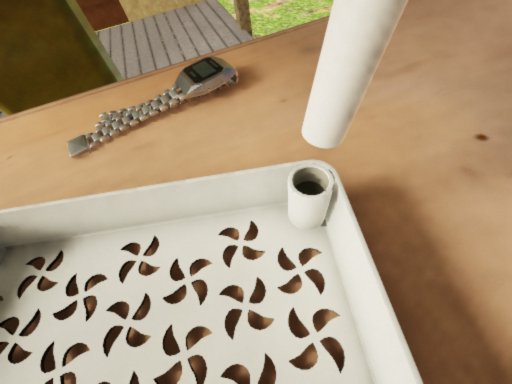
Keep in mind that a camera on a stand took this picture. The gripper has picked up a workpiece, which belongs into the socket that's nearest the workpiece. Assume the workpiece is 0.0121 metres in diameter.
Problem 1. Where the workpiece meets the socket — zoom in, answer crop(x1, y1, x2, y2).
crop(120, 0, 430, 310)
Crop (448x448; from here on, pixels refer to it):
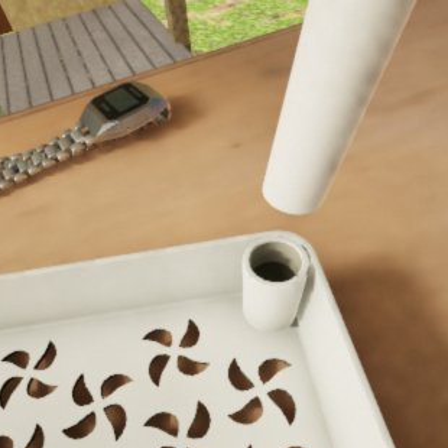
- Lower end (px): (292, 193)
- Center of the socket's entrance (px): (275, 260)
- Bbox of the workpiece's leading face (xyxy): [262, 174, 322, 215]
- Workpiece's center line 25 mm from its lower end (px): (341, 53)
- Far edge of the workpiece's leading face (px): (294, 174)
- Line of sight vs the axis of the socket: 37°
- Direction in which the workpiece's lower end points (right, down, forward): [-0.03, 0.56, 0.82]
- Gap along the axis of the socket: 18.9 mm
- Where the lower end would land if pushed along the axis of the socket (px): (283, 252)
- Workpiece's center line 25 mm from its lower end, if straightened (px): (314, 55)
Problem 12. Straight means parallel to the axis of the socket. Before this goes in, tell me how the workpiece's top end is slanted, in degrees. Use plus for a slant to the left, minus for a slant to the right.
-8°
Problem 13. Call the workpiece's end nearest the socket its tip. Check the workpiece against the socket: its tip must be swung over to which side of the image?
Right
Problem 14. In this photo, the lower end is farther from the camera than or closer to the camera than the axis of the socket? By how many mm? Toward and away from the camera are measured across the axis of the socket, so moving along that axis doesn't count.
Farther, 2.7 mm
